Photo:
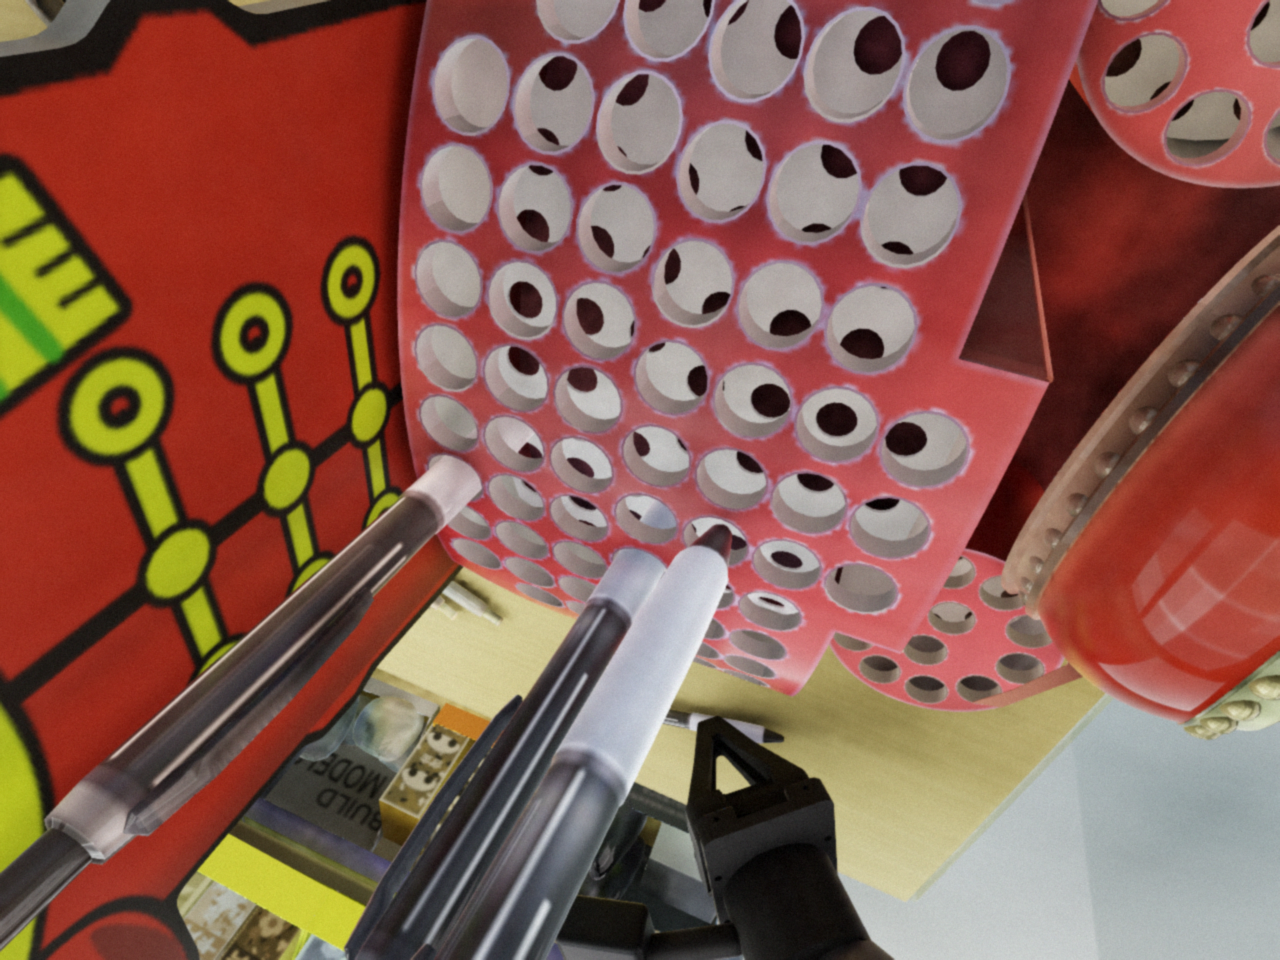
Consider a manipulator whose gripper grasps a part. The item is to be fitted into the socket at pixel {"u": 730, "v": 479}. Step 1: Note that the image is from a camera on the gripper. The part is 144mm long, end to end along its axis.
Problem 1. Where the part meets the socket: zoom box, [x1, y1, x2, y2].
[580, 360, 880, 660]
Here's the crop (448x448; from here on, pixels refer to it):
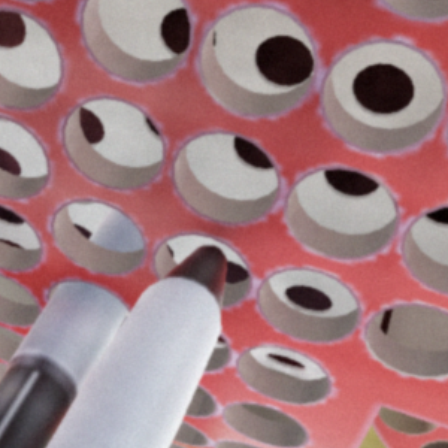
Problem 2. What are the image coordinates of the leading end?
(213, 253)
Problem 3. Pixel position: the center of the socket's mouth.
(224, 178)
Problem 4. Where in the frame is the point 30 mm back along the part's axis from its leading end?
(129, 410)
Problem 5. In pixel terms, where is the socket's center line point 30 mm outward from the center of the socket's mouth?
(150, 341)
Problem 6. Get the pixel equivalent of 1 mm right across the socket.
8.2
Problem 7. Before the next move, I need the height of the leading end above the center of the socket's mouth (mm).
2 mm
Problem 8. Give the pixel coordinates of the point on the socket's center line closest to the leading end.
(220, 188)
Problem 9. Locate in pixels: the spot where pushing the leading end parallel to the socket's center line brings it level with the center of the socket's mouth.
(218, 242)
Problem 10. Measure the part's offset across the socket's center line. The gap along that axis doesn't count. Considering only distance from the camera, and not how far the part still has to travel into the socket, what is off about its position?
It is too far from the camera
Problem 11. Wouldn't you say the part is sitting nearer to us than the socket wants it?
No
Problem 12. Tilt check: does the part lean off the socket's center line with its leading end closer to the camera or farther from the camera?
Farther
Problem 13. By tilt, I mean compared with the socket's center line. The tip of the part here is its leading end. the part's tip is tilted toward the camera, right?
no
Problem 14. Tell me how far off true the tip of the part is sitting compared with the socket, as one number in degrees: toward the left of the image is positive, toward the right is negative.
-3°
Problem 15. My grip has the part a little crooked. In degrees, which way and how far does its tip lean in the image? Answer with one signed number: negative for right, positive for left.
-3°
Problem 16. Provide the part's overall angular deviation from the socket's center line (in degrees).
4°
